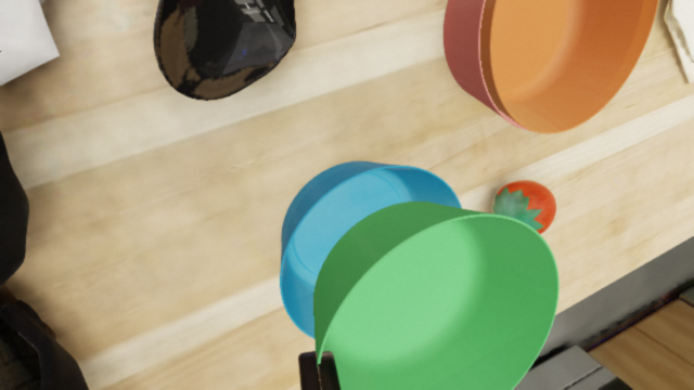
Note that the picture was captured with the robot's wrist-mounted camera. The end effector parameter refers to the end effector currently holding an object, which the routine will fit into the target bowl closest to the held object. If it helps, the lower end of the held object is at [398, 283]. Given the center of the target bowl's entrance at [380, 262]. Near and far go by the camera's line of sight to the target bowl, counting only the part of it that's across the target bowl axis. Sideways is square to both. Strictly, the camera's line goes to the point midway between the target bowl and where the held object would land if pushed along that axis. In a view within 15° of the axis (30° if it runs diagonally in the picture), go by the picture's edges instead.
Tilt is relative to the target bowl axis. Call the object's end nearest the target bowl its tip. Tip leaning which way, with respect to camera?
Away from the camera.
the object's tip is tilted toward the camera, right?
no
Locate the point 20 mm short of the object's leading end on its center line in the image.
[417, 305]
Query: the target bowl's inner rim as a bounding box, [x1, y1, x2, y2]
[283, 168, 463, 343]
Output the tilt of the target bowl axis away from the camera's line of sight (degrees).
43
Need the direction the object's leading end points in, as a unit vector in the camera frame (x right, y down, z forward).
[-0.35, -0.33, 0.88]
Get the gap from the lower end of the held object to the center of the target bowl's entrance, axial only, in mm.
19.8
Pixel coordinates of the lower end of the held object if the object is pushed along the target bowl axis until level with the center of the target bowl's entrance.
[381, 264]
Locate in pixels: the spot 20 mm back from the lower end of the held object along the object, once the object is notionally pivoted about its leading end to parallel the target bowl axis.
[418, 306]
